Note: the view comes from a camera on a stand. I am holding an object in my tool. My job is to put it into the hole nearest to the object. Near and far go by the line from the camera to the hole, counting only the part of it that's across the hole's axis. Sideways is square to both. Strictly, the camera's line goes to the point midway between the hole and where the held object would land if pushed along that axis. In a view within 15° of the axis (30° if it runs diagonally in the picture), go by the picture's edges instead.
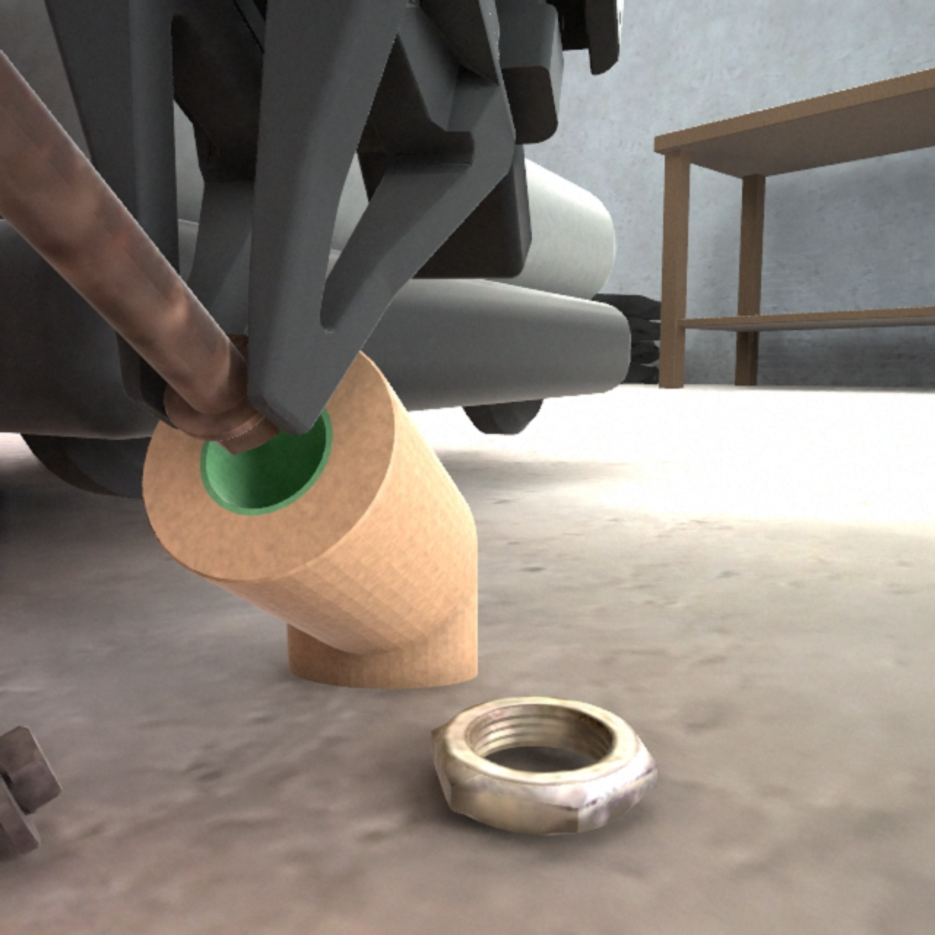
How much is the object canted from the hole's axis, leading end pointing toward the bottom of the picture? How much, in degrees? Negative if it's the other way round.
3
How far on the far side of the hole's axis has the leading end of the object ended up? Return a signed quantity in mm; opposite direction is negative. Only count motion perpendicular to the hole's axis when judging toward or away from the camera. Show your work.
Leading end at [247, 415], hole at [265, 447]
Gap along the axis ≈ 14.1 mm
Pushed straight in, it lands at [286, 452]
Its miss has a component of 18.4 px to the near side
Scale that way ≈ 4.66 px/mm
Offset = 18.4 / 4.66 = 3.9 mm
Answer: -3.9
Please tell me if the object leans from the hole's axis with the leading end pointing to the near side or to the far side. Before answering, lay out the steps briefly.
Leading end at [247, 415]
50 mm back along its center line: [44, 187]
If it were straight, that would be at [15, 192]
The difference has a component of 14.8 px to the near side
At about 5.99 px/mm, that's 14.8 / 5.99 = 2.5 mm
Its back end leans asin(2.5 / 50) = 3° that way, so its leading end points to the far side
Answer: Far side
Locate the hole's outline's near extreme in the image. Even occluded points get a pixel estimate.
[304, 485]
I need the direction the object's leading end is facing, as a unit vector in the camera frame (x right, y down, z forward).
[0.17, 0.41, 0.90]
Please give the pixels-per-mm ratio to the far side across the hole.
4.6
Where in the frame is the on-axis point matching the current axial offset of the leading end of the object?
[224, 410]
